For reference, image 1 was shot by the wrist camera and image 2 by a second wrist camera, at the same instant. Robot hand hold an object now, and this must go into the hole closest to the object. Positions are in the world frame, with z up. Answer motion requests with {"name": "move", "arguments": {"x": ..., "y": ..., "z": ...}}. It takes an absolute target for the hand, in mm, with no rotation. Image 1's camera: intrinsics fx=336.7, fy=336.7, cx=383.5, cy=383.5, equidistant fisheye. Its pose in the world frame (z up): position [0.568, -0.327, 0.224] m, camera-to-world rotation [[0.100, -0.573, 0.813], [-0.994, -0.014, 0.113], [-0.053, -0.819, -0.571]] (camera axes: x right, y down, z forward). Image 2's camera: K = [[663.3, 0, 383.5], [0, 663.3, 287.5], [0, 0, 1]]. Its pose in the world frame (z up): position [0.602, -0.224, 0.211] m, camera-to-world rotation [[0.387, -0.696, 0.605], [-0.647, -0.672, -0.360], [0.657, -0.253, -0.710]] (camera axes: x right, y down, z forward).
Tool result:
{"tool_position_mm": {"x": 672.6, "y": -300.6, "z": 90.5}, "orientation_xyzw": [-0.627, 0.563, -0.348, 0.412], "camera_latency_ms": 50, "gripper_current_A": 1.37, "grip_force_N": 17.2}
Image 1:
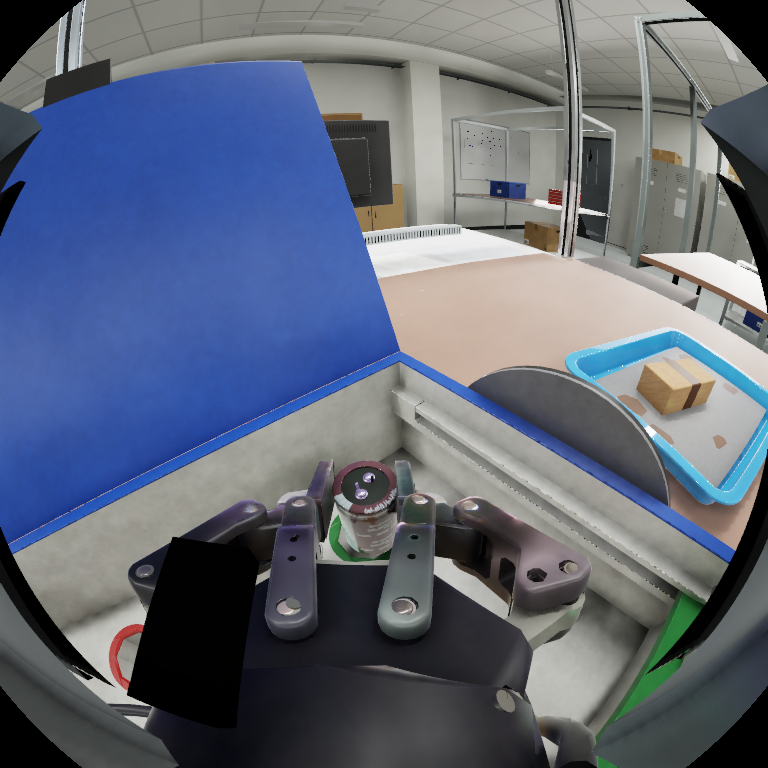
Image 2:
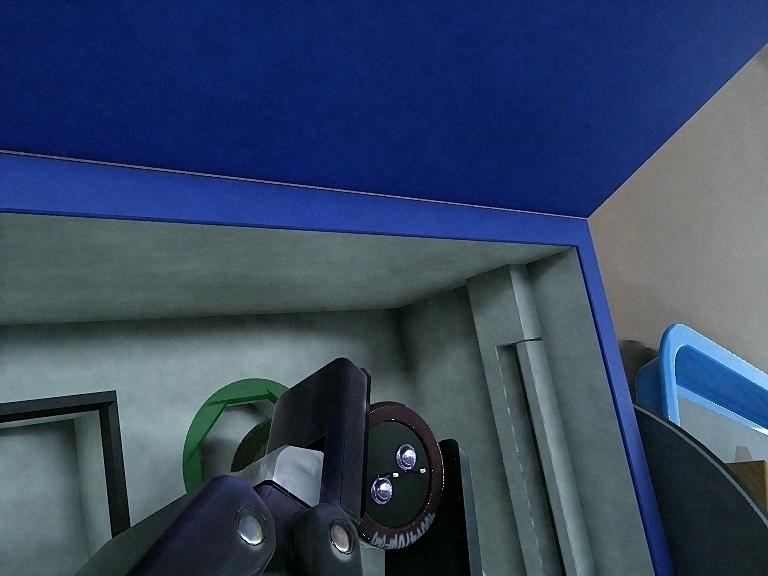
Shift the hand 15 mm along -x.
{"name": "move", "arguments": {"x": 657.6, "y": -300.6, "z": 90.5}}
